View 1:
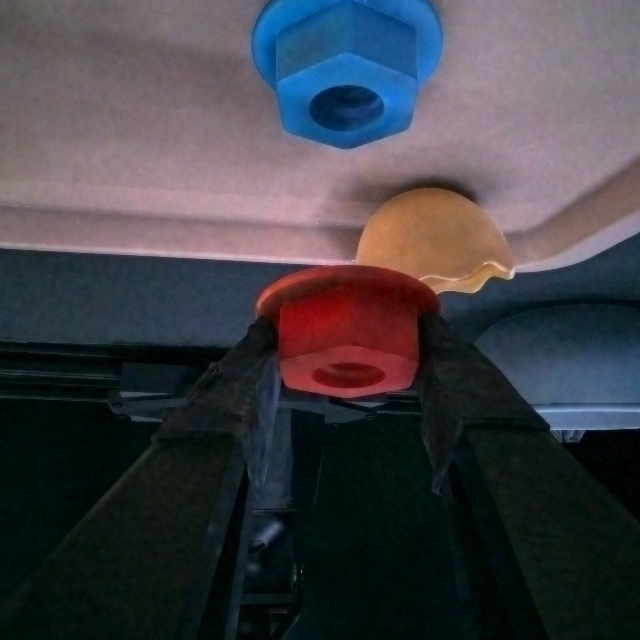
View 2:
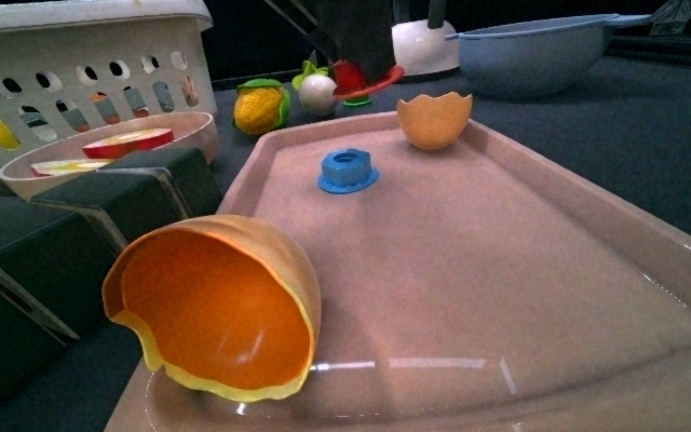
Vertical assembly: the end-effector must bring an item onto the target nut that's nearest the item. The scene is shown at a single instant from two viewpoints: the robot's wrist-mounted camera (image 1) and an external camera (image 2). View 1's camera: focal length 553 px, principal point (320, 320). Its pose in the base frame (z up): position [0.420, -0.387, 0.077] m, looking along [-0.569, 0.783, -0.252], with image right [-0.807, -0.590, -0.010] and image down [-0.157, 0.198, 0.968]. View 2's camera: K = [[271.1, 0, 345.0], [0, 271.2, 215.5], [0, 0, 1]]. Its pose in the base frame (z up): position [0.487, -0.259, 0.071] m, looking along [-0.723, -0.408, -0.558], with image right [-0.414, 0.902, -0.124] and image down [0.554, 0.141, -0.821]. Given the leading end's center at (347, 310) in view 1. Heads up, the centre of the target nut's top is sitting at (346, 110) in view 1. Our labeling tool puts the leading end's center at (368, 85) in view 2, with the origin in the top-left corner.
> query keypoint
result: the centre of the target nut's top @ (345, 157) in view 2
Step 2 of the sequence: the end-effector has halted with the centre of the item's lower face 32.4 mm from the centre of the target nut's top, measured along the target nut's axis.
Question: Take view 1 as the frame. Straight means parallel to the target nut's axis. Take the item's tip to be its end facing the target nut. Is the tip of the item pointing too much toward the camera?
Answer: No
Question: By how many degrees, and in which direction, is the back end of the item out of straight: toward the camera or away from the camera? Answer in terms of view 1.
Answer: 11.2°, toward the camera
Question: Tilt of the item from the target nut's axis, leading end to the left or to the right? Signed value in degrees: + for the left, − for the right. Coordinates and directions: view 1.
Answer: 0.2
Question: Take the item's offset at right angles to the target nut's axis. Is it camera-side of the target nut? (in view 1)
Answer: No.
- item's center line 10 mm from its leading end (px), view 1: (347, 359)
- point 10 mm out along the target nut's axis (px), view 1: (346, 160)
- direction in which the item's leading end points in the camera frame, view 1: [0.02, -0.90, 0.44]
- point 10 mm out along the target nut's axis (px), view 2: (343, 138)
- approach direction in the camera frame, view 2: [0.12, 0.82, 0.56]
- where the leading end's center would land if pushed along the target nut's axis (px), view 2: (372, 151)
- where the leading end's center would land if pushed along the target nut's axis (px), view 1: (347, 156)
